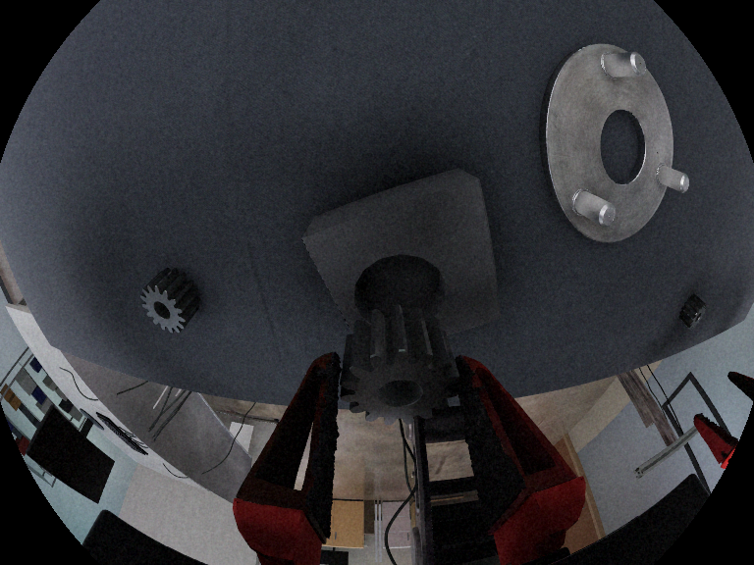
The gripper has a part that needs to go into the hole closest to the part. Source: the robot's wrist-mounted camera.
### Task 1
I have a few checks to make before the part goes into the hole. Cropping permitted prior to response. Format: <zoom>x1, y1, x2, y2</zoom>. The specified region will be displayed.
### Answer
<zoom>270, 200, 520, 450</zoom>
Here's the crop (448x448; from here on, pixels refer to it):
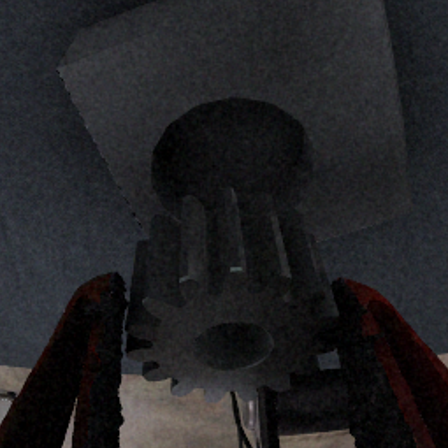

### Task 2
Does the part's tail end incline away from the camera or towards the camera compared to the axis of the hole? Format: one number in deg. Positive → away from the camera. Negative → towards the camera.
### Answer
-4

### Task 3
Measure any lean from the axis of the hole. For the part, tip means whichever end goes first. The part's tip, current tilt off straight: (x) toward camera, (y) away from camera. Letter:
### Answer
y

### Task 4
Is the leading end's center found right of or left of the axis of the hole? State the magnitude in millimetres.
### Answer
4 mm left

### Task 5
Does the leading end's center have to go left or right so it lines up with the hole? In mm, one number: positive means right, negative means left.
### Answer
4

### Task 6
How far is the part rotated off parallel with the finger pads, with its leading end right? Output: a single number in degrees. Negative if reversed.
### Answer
0

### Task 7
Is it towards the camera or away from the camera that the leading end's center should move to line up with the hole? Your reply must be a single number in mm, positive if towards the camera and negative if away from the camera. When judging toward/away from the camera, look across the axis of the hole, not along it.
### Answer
4
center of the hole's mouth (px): (233, 172)
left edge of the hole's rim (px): (151, 182)
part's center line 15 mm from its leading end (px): (230, 310)
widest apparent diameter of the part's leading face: 181 px
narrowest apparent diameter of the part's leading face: 135 px
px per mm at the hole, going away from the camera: 3.0
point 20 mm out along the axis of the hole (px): (240, 219)
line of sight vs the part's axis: 42°
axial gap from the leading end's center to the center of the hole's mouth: 31 mm
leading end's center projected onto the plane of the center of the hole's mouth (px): (219, 185)
